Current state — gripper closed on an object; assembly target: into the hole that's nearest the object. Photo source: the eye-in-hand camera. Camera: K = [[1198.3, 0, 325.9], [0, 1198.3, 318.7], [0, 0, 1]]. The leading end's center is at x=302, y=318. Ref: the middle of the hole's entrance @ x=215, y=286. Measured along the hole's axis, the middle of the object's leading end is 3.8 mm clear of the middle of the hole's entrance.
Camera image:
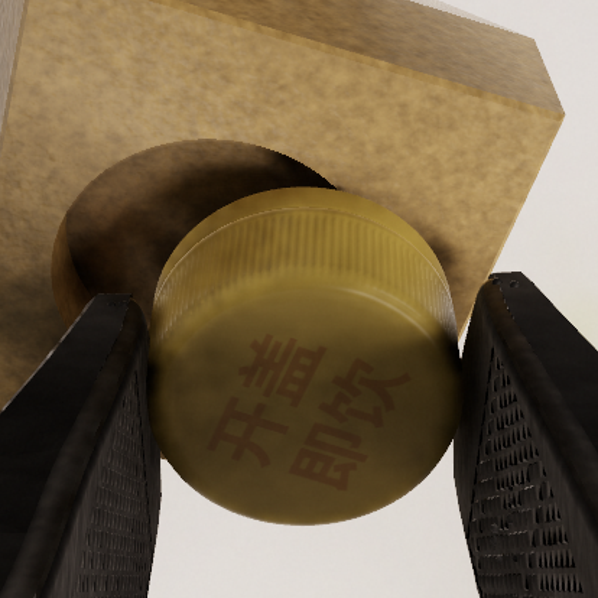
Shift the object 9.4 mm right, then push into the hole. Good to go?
No. That move goes the wrong way. Swing the object's tail end 2.1° away from the camera, pivoting on its leading end. Move the object 9.4 mm left. Then push it straight in.
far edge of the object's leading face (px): x=294, y=434
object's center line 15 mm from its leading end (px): x=305, y=404
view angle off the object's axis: 33.1°
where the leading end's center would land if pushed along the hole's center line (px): x=302, y=298
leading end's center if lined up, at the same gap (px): x=213, y=306
